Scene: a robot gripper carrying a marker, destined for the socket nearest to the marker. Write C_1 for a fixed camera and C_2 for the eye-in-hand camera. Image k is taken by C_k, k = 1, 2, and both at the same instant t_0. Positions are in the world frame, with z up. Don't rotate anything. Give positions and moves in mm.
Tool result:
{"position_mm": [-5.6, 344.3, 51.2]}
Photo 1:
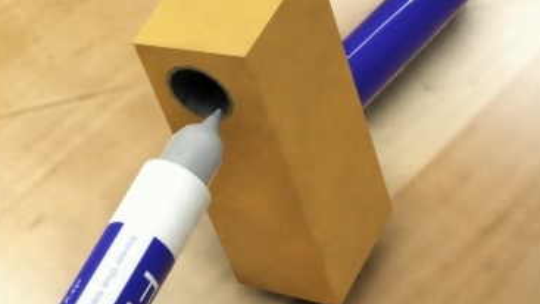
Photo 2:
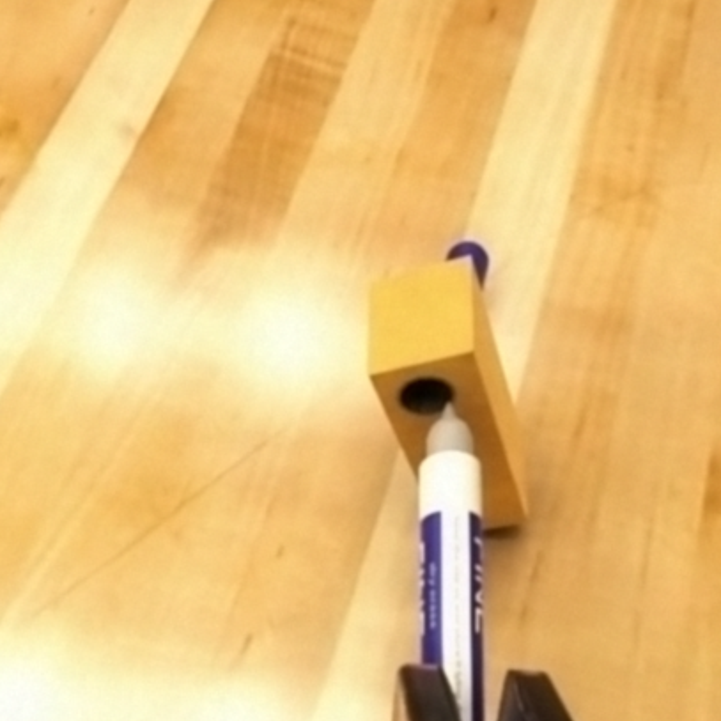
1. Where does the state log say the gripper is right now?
[-5.6, 344.3, 51.2]
